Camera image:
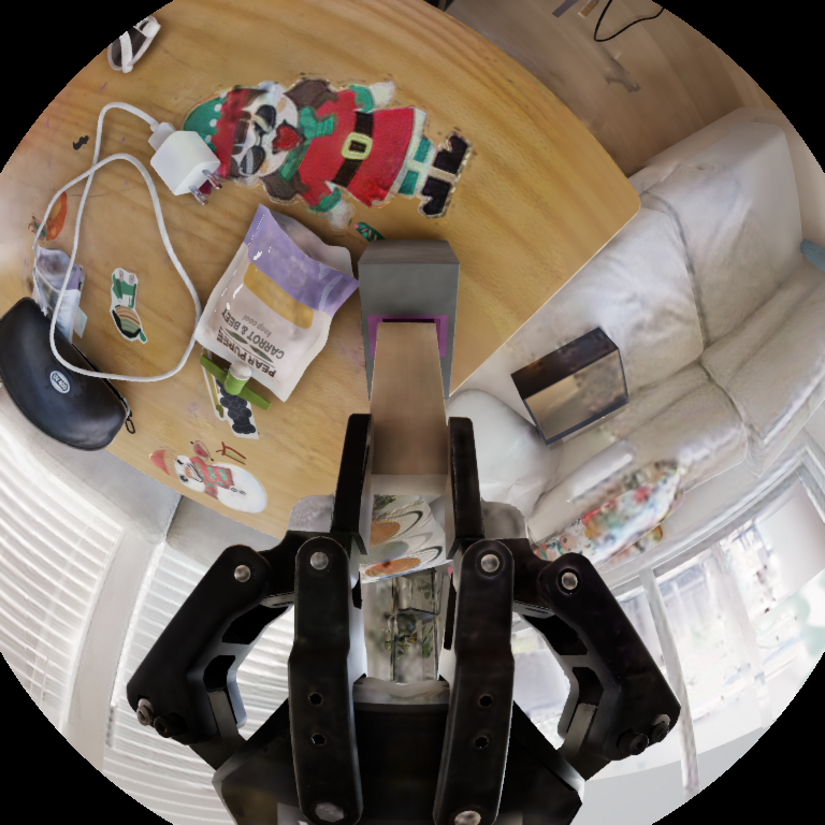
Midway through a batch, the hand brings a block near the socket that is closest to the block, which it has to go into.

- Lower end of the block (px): (406, 334)
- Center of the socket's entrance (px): (408, 336)
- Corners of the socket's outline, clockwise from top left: (375, 319), (440, 318), (438, 353), (377, 353)
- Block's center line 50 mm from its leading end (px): (407, 421)
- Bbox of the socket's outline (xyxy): [375, 318, 440, 353]
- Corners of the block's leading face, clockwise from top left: (378, 321), (435, 322), (433, 347), (379, 346)
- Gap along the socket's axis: 2.5 mm
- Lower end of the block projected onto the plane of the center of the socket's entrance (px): (406, 332)

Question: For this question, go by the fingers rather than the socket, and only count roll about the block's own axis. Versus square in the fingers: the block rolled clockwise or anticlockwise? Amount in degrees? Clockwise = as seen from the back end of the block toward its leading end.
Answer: Clockwise, 1 degree

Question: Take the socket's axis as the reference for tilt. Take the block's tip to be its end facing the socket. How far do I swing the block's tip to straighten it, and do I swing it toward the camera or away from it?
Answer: 9°, away from the camera

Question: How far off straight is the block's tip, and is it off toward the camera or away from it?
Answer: 9°, toward the camera

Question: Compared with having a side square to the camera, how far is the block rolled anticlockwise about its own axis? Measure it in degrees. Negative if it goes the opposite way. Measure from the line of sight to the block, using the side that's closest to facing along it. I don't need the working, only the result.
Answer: -1

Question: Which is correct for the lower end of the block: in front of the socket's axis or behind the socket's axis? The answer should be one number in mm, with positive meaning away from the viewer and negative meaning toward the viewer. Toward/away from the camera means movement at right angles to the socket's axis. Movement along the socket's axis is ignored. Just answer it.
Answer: -2.1

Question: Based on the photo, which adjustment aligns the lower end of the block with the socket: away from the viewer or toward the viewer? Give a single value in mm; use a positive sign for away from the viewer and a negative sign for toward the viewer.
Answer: 2.1

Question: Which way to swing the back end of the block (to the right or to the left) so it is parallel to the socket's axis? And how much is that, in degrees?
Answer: Left, 1 degree
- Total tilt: 9 degrees
